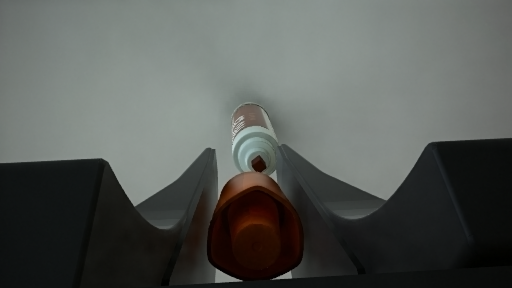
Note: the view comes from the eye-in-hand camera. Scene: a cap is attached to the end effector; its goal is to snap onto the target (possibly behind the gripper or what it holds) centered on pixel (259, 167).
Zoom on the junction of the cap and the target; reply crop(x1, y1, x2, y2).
crop(180, 140, 300, 260)
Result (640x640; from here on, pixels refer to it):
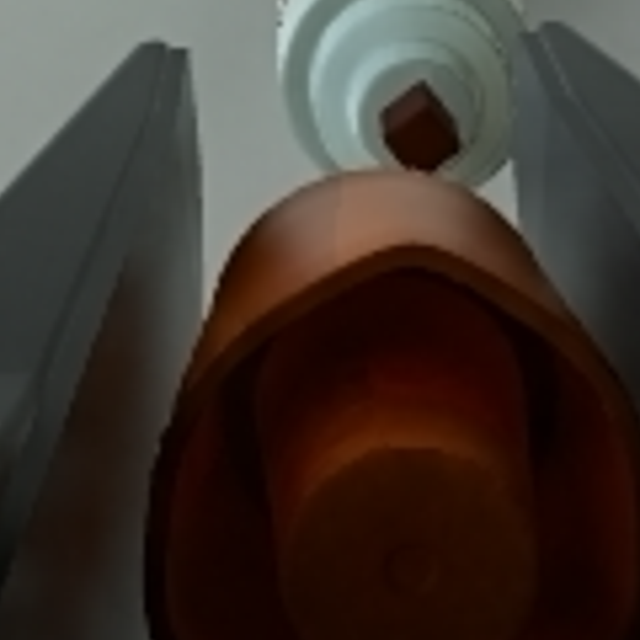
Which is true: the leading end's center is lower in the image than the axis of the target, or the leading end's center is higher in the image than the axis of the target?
Higher
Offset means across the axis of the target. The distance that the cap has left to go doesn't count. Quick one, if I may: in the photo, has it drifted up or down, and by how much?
Up, 1 mm
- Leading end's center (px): [381, 333]
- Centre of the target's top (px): [422, 145]
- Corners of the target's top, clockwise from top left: [379, 142], [425, 102], [466, 147], [420, 187]
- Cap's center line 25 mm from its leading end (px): [403, 532]
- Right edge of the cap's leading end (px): [553, 331]
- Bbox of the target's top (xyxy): [379, 102, 466, 187]
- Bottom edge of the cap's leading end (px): [381, 498]
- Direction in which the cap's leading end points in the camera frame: [-0.04, -0.18, 0.98]
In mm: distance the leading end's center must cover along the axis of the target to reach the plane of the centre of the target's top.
Can't tell exactly from nearly end-on: probably 35 to 53 mm. A side view would settle it.
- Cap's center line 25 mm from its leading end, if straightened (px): [402, 532]
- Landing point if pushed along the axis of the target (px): [358, 123]
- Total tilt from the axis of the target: 0°
